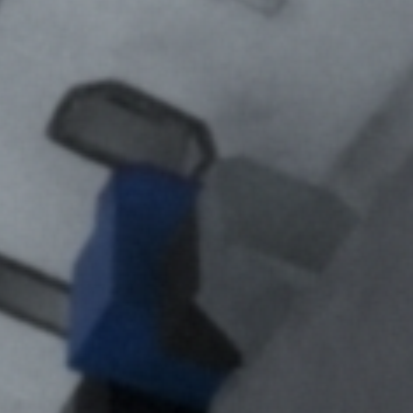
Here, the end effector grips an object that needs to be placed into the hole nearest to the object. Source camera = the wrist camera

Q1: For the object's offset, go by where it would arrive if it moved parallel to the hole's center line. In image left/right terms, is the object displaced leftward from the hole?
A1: No

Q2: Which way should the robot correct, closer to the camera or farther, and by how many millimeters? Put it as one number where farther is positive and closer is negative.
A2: +4 mm

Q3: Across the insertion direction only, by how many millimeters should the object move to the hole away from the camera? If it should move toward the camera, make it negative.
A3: +4 mm

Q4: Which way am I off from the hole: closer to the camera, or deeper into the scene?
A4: Closer to the camera.

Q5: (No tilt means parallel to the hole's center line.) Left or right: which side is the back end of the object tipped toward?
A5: Right

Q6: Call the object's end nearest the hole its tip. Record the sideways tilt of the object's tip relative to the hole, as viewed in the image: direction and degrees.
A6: Left, 7°
